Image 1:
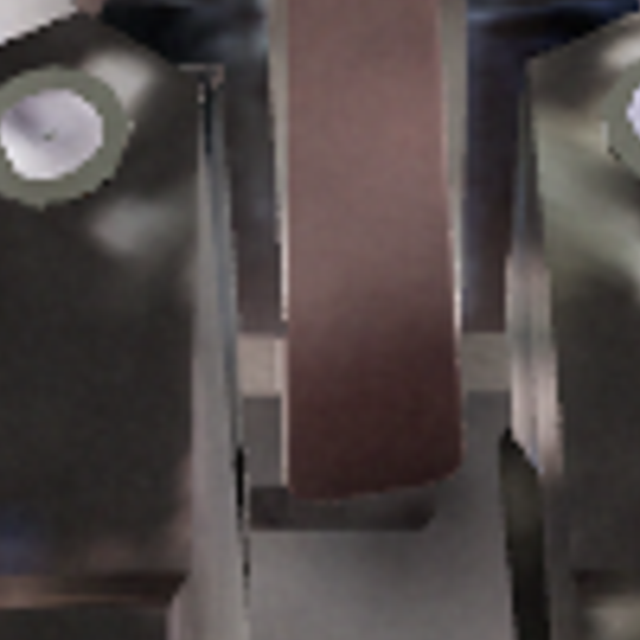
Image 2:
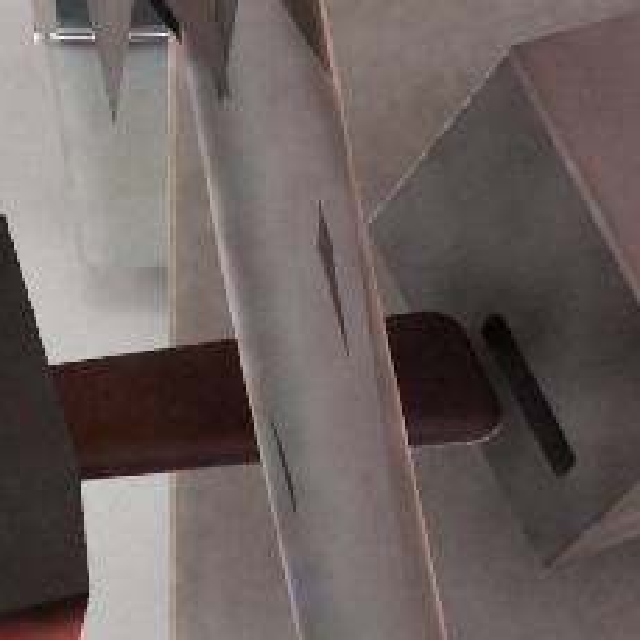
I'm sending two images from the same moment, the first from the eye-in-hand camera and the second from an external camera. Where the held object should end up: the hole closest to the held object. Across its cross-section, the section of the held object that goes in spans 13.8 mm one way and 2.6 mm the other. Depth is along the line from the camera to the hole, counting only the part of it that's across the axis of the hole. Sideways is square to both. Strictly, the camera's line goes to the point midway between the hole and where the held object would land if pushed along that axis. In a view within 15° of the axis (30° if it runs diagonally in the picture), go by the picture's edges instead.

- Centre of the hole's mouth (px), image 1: (338, 506)
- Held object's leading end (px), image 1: (374, 483)
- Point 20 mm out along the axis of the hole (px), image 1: (274, 381)
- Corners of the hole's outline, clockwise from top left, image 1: (248, 484), (436, 484), (431, 530), (242, 528)
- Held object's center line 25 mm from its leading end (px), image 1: (367, 305)
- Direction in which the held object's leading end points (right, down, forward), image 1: [0.11, 0.53, 0.84]
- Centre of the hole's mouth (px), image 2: (528, 394)
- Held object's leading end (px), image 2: (482, 371)
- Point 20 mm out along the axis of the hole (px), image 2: (334, 458)
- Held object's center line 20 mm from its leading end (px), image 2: (265, 398)
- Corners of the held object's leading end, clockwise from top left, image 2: (457, 306), (515, 418), (506, 438), (449, 327)
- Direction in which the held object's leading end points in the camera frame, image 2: [0.91, -0.14, 0.39]
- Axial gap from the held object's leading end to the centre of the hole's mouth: 3 mm
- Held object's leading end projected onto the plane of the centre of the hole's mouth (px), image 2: (506, 363)
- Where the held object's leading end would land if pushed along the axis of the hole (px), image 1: (381, 499)
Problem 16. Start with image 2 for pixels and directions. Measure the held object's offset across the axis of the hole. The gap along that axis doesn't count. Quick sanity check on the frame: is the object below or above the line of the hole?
Above
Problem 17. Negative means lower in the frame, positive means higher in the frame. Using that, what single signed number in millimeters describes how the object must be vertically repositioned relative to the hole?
-3 mm
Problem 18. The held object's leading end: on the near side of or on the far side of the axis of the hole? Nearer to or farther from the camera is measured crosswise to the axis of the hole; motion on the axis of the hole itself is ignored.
Far side
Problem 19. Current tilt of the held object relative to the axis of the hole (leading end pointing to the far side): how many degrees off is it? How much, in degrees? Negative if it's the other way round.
-6
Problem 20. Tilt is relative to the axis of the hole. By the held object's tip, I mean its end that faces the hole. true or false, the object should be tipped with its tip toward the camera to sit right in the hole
false
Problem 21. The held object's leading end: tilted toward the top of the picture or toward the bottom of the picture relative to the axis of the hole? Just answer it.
Down
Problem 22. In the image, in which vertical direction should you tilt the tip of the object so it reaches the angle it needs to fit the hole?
Up
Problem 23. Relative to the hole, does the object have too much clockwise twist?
No.
